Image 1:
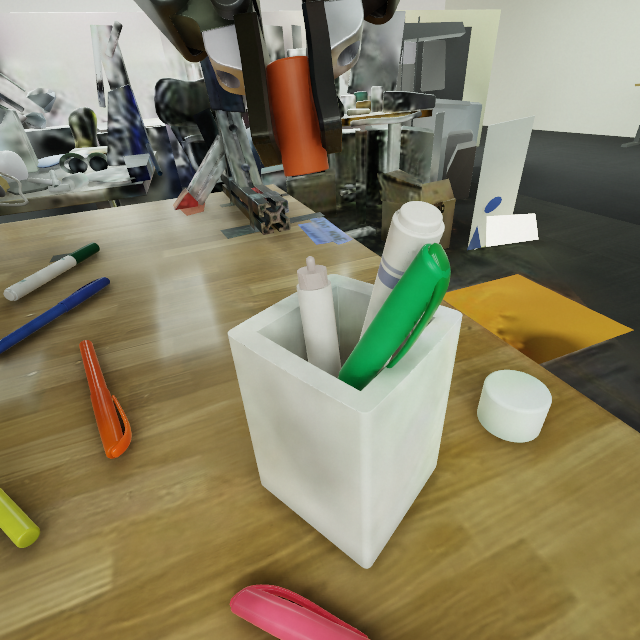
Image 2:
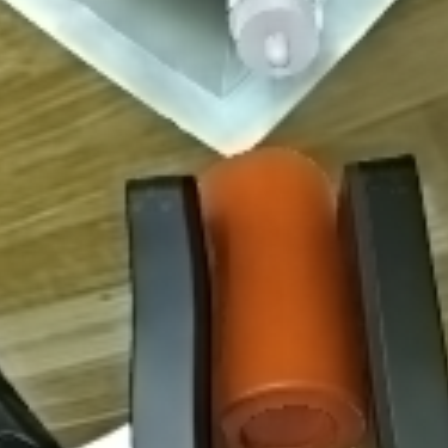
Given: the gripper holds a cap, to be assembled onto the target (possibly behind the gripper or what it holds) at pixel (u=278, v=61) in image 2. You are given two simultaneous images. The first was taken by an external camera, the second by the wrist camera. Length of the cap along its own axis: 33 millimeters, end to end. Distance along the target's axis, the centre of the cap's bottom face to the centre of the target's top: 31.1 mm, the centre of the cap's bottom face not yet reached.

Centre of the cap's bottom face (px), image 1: (306, 172)
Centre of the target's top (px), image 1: (310, 256)
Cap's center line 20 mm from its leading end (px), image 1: (296, 108)
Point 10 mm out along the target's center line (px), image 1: (308, 232)
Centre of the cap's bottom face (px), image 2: (263, 200)
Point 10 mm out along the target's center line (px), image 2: (277, 95)
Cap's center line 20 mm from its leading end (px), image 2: (277, 330)
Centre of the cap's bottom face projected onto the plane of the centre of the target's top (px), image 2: (271, 75)
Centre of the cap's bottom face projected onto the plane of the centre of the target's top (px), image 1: (313, 254)

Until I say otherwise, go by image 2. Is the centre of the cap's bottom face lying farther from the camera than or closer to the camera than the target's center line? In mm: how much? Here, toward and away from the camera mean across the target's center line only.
2 mm farther

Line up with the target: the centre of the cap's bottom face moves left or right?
Right

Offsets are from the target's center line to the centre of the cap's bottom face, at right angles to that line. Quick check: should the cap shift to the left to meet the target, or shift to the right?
It should shift to the right.

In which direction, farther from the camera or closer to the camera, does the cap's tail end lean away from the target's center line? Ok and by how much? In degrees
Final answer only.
6.5° farther
